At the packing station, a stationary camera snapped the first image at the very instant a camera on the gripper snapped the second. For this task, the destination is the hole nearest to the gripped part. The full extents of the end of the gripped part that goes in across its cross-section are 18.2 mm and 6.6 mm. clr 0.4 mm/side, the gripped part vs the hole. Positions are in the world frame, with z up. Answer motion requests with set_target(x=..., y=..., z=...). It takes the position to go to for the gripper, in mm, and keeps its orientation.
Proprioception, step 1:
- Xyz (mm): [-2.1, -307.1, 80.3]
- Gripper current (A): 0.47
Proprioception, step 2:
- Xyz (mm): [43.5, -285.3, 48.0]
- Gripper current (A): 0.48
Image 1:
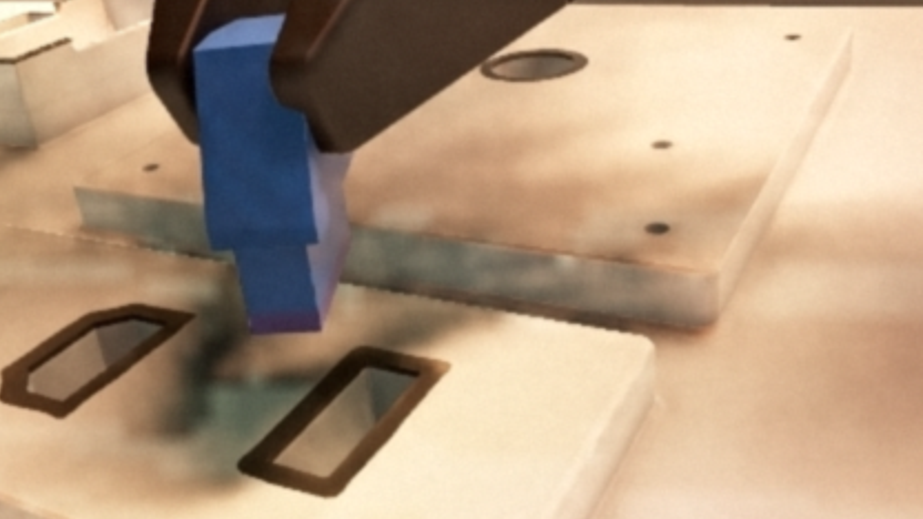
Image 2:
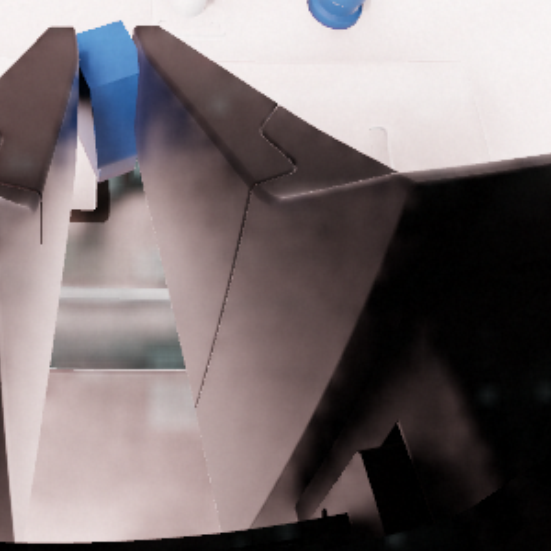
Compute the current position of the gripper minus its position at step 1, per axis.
[45.6, 21.8, -32.3]
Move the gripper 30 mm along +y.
set_target(x=43.5, y=-255.3, z=48.0)
